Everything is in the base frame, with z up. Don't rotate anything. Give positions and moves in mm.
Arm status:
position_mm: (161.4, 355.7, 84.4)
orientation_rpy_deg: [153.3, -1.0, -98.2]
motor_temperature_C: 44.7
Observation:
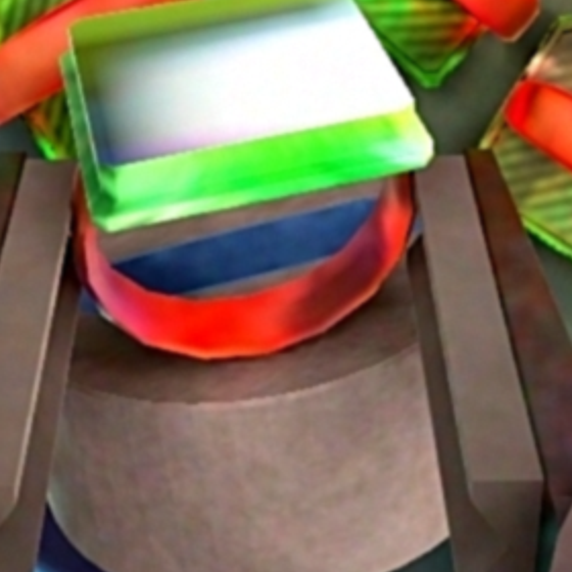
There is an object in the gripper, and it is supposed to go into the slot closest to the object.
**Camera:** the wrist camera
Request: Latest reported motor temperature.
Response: 44.7 C
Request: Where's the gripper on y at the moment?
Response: 355.7
